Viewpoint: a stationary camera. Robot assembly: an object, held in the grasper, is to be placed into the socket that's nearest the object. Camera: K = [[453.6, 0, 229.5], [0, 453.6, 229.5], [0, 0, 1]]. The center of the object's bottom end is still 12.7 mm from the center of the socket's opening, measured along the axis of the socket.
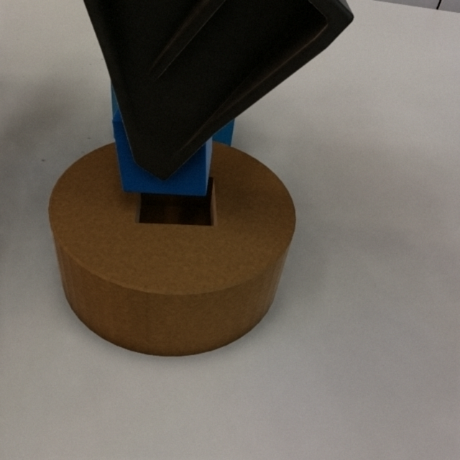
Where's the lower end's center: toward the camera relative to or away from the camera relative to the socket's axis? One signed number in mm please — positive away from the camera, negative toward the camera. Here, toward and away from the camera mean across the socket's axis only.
0.7
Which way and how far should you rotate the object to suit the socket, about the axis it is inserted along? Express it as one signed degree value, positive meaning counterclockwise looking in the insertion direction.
+6.8°
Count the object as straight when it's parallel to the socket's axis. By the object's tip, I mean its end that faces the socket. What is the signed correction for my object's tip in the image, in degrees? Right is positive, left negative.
-4.8°
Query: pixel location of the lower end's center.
(170, 170)
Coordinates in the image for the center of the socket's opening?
(177, 198)
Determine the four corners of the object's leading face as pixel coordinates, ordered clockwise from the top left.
(138, 146), (212, 151), (205, 197), (122, 192)
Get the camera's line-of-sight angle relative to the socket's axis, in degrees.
50.6
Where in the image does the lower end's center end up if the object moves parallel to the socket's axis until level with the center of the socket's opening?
(169, 196)
